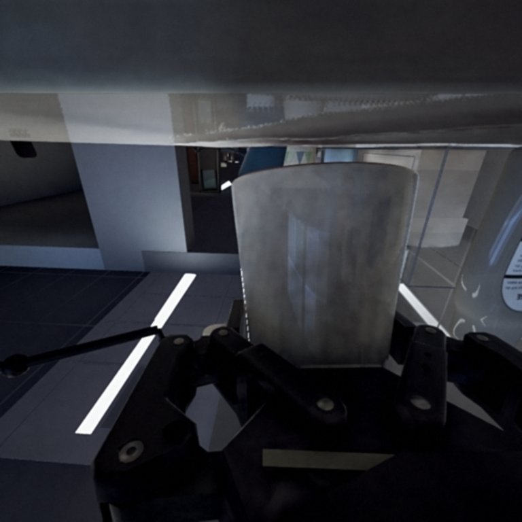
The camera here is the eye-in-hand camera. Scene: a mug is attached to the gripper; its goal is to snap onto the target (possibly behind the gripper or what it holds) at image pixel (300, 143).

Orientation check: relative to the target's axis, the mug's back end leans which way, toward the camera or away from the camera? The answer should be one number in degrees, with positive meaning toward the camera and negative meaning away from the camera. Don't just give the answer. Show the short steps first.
If it were straight, the mug would be seen about 96° from end-on
It's seen about 81° from end-on
Its back end leans 96 - 81 = 15° toward the camera, so its leading end points away from the camera
Answer: 15
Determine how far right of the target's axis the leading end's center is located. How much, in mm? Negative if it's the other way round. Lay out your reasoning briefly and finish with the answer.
Leading end at (317, 181), target at (300, 143)
Gap along the axis ≈ 17.8 mm
Pushed straight on, it lands at (321, 143)
Its miss has a component of 21.5 px right
Scale that way ≈ 2.08 px/mm
Offset = 21.5 / 2.08 = 10.3 mm
Answer: 10.3
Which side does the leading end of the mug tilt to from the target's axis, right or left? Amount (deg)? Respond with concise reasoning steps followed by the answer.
Leading end at (317, 181)
50 mm back along its center line: (315, 277)
If it were straight, that would be at (308, 269)
The difference has a component of 6.5 px right
At about 1.8 px/mm, that's 6.5 / 1.8 = 3.6 mm
Its back end leans asin(3.6 / 50) = 4° that way, so its leading end points left
Answer: Left, 4 degrees
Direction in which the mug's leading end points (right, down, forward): [-0.01, -0.99, -0.15]
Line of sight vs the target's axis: 89 degrees
